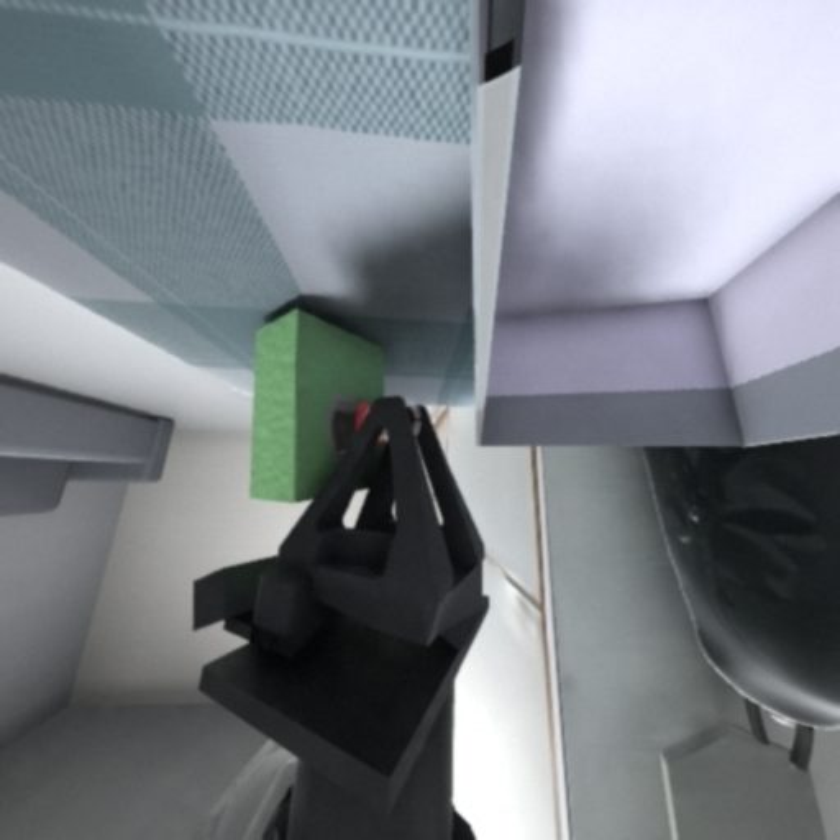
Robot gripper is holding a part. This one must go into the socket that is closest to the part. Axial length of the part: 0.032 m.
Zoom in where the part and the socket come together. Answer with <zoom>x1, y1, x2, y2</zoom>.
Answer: <zoom>280, 340, 450, 510</zoom>
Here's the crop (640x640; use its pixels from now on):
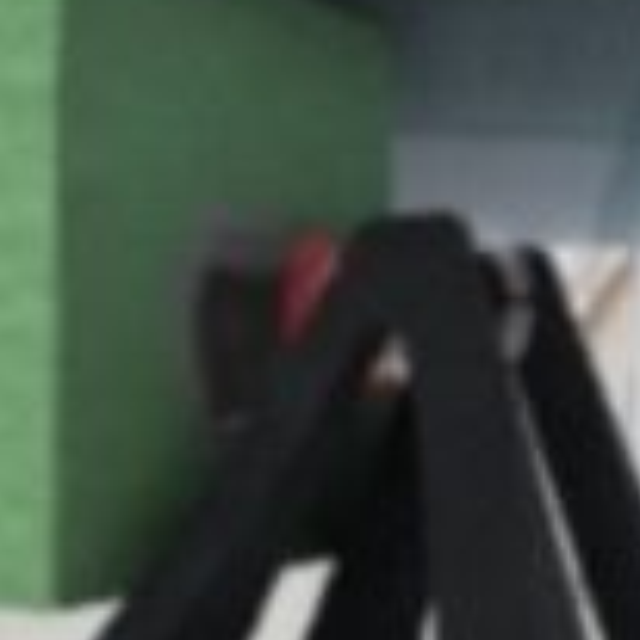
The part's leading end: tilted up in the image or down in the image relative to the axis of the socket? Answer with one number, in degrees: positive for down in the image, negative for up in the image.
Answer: 0
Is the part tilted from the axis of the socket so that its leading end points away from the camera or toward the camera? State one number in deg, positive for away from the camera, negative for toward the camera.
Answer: 0
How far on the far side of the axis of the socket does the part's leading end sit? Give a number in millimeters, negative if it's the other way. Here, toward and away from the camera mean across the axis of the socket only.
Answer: 6
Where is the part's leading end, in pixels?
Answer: (334, 321)
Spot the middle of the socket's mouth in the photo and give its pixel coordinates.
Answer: (269, 328)
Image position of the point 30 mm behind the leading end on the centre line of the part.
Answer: (512, 299)
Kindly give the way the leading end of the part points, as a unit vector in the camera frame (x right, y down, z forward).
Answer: [-0.83, 0.10, 0.54]
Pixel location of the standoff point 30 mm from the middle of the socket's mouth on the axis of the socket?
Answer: (442, 306)
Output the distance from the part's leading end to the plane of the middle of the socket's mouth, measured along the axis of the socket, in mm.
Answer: 6 mm
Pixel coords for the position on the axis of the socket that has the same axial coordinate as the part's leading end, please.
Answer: (302, 324)
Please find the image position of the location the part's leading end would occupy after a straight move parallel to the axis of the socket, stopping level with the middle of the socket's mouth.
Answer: (302, 325)
